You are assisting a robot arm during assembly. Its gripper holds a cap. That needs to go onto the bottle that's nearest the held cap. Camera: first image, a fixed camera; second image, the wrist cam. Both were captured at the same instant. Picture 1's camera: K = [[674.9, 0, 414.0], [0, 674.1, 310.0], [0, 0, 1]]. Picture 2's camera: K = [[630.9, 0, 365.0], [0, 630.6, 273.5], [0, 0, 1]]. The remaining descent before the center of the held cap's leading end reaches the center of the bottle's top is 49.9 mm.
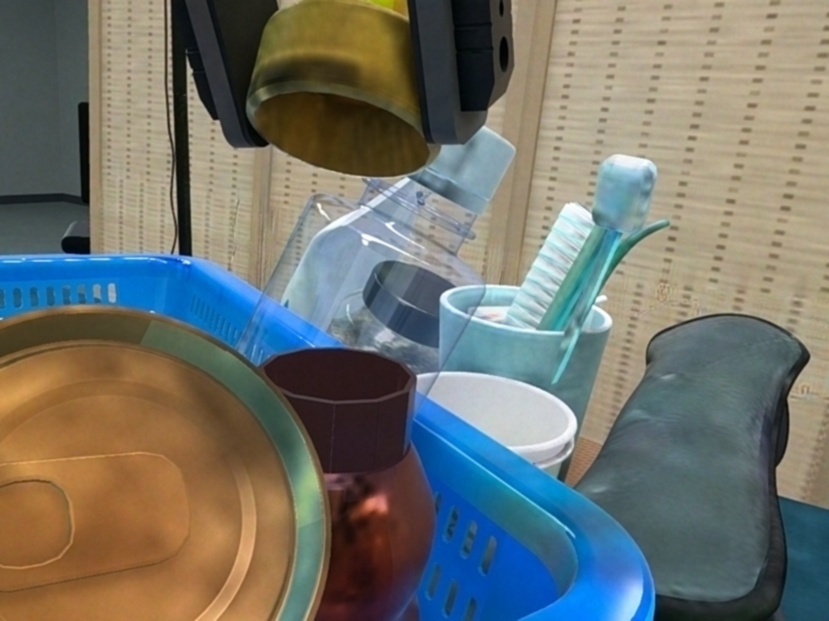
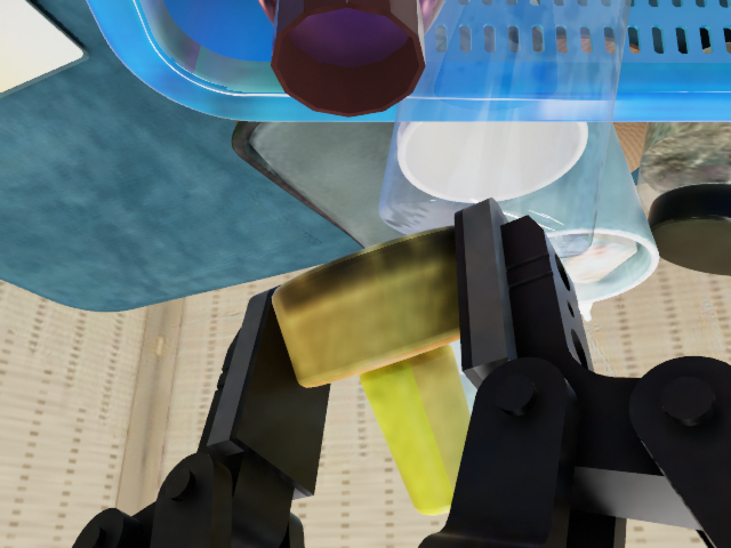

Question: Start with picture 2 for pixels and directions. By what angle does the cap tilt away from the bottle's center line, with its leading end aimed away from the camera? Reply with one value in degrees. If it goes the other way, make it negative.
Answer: -20.1

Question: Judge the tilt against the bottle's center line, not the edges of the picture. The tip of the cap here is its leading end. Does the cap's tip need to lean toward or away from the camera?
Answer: It needs to lean away from the camera.

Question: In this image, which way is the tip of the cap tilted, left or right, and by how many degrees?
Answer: Left, 18.4 degrees

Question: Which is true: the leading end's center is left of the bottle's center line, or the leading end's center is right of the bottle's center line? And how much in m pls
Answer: right, 0.0045 m

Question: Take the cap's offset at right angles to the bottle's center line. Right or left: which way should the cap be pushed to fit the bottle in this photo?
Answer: It should be pushed to the left.
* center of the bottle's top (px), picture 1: (338, 371)
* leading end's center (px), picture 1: (342, 139)
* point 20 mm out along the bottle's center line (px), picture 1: (343, 284)
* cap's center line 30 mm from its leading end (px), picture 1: (369, 13)
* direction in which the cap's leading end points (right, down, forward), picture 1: [-0.17, 0.96, -0.20]
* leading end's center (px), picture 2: (370, 260)
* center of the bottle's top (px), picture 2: (347, 66)
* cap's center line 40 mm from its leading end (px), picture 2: (439, 460)
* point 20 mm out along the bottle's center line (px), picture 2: (347, 136)
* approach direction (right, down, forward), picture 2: [-0.01, -0.90, 0.44]
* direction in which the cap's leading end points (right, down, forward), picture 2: [-0.32, -0.94, 0.10]
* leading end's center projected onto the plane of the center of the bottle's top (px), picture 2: (367, 66)
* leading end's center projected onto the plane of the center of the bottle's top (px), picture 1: (329, 365)
